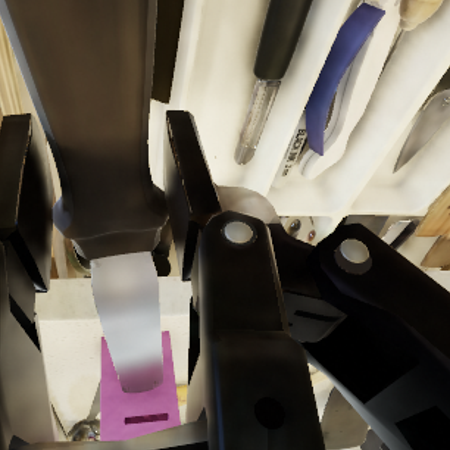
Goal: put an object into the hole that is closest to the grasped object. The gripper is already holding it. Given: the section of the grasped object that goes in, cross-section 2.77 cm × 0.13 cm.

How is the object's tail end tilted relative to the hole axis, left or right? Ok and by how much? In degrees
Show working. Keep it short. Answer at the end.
Leading end at [143, 391]
50 mm back along its center line: [139, 362]
If it were straight, that would be at [141, 362]
The difference has a component of 1.9 px left
At about 1.77 px/mm, that's 1.9 / 1.77 = 1.1 mm
Its tail end leans asin(1.1 / 50) = 1° that way, so its leading end points right
Answer: left, 1°
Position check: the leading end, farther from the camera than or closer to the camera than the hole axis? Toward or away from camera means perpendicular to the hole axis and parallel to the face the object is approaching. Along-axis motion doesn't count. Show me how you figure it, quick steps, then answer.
Leading end at [143, 391], hole at [146, 418]
Gap along the axis ≈ 19.8 mm
Pushed straight in, it lands at [144, 400]
Its miss has a component of 18.6 px farther from the camera
Scale that way ≈ 1.43 px/mm
Offset = 18.6 / 1.43 = 13.0 mm
Answer: farther
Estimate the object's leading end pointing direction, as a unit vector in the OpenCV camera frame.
[-0.03, 0.59, 0.81]
